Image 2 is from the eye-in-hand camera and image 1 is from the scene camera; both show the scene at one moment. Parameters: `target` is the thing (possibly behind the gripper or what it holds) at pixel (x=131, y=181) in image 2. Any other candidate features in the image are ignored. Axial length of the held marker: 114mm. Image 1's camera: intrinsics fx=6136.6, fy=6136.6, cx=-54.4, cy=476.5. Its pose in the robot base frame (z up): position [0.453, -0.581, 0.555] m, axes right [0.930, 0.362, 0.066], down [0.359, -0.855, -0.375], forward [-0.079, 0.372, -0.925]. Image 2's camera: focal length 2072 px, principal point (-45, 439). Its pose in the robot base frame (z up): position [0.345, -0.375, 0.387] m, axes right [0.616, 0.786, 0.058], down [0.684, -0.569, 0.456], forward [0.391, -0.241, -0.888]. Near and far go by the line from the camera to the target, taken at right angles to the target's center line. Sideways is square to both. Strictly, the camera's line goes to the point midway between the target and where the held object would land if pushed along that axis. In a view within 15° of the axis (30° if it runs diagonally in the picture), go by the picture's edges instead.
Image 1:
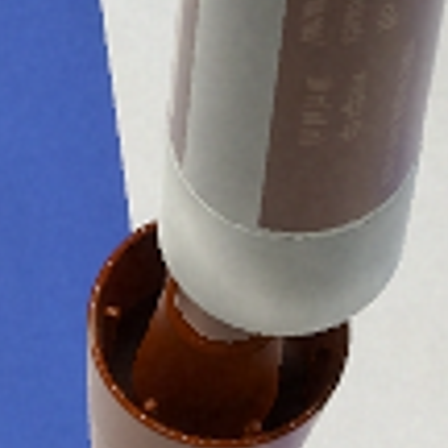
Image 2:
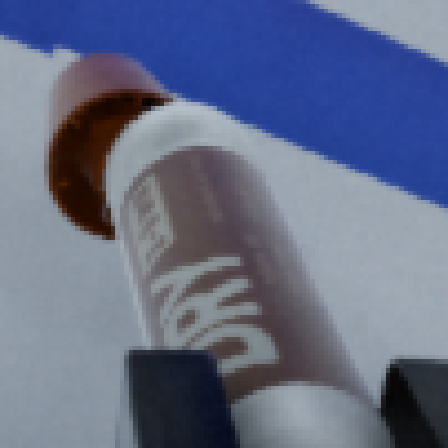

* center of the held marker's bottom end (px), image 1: (281, 224)
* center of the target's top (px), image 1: (227, 296)
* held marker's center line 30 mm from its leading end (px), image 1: (306, 33)
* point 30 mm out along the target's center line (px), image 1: (275, 116)
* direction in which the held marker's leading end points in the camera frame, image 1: [-0.01, 0.39, 0.92]
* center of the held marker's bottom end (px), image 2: (180, 175)
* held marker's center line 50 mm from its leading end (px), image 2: (239, 337)
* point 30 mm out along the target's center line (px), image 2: (169, 279)
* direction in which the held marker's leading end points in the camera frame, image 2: [-0.01, -0.42, 0.91]
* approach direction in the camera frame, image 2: [-0.06, -0.46, 0.89]
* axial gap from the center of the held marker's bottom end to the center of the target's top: 3 mm
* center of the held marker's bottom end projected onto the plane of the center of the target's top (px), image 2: (176, 165)
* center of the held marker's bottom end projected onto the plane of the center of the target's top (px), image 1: (275, 244)
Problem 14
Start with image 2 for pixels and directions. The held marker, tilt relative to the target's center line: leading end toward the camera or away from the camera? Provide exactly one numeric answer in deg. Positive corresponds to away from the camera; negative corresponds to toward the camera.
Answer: 3
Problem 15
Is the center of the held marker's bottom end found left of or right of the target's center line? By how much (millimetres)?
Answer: right, 6 mm
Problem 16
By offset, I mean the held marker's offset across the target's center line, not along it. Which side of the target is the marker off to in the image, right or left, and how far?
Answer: Right, 6 mm
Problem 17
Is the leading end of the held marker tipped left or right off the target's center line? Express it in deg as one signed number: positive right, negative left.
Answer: 1
